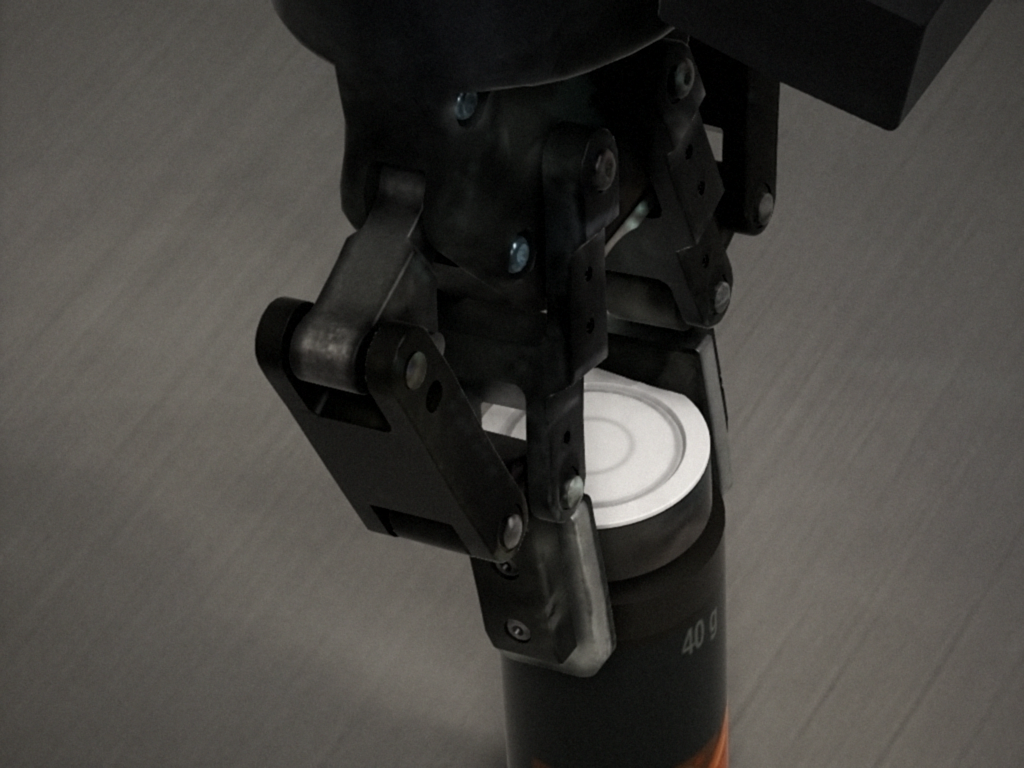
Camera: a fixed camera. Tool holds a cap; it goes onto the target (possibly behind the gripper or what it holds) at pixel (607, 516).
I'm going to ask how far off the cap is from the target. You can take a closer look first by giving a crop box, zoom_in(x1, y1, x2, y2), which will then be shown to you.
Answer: zoom_in(340, 240, 860, 760)
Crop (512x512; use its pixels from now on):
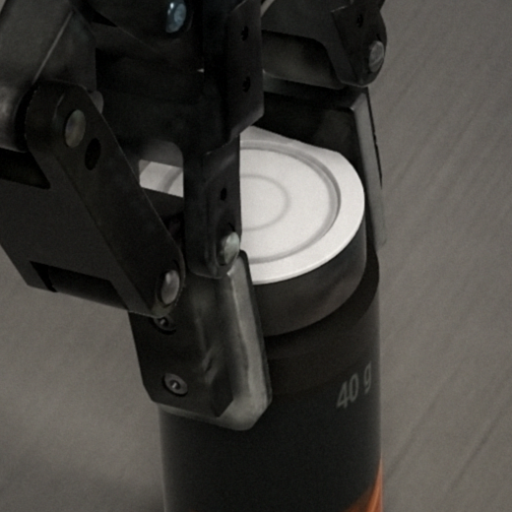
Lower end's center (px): (249, 257)
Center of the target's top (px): (263, 272)
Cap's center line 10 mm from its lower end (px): (247, 214)
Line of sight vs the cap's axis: 48°
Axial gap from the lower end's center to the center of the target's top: 3.2 mm
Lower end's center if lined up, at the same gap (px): (262, 260)
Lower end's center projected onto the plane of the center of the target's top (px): (250, 269)
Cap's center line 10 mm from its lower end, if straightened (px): (247, 217)
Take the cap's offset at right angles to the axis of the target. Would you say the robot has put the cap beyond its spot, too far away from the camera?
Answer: Yes
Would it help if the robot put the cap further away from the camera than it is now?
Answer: No
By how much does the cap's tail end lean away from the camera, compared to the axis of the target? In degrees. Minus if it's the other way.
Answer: 5
